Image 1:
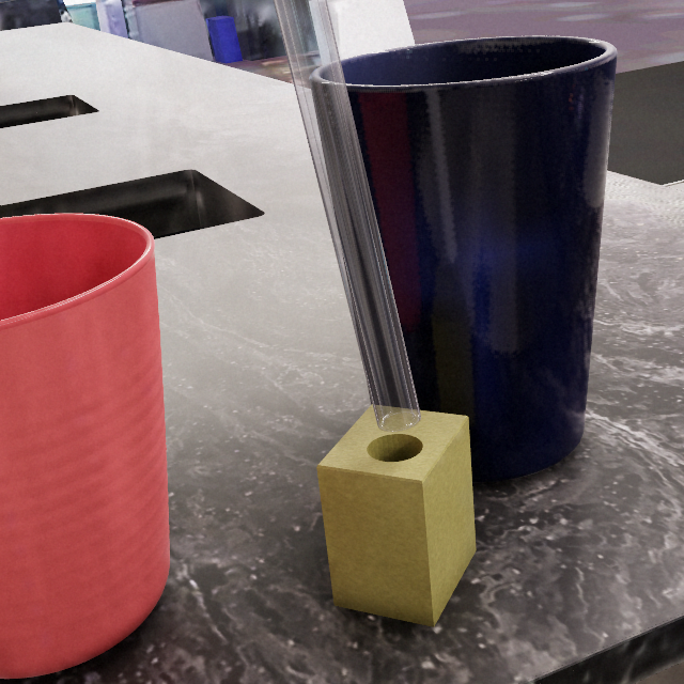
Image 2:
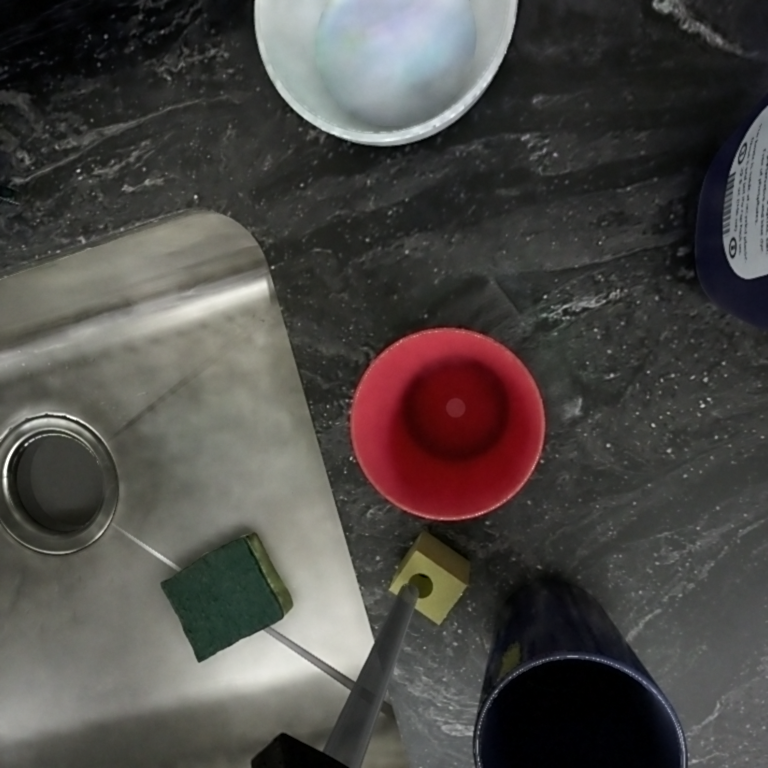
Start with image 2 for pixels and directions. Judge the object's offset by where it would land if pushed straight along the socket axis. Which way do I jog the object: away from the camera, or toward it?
toward
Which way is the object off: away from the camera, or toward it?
away
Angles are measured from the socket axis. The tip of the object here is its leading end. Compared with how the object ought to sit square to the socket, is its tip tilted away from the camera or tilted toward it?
Away from the camera
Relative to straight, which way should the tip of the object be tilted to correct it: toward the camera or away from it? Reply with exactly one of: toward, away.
toward
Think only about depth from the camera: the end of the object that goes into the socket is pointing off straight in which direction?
Away from the camera
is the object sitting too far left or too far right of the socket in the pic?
too far left
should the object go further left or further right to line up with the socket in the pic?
further right
